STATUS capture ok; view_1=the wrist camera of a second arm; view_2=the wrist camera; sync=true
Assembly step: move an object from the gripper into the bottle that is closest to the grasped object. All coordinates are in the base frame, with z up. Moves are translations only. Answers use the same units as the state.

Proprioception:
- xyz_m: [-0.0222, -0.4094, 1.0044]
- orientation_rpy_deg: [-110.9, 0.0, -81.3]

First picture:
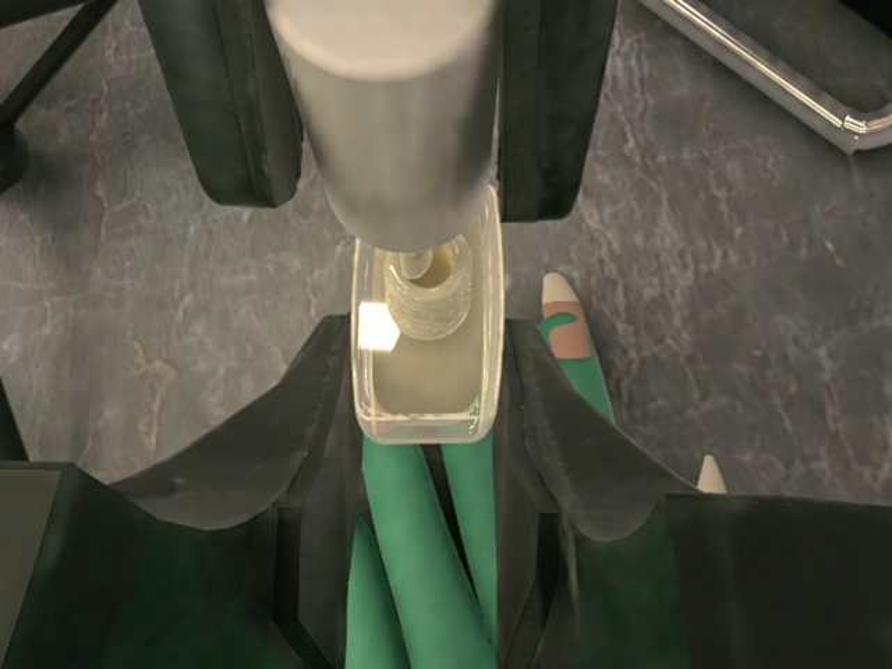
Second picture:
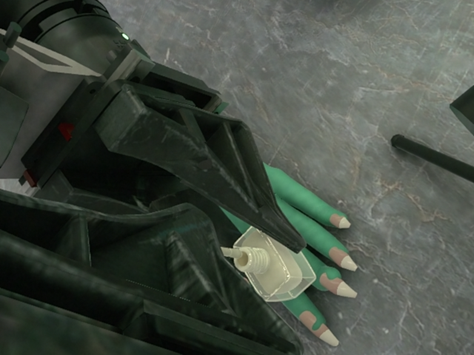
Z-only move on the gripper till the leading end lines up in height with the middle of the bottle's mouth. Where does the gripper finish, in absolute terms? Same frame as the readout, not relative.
[-0.0222, -0.4094, 1.0030]
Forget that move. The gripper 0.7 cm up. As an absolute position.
[-0.0222, -0.4094, 1.0114]
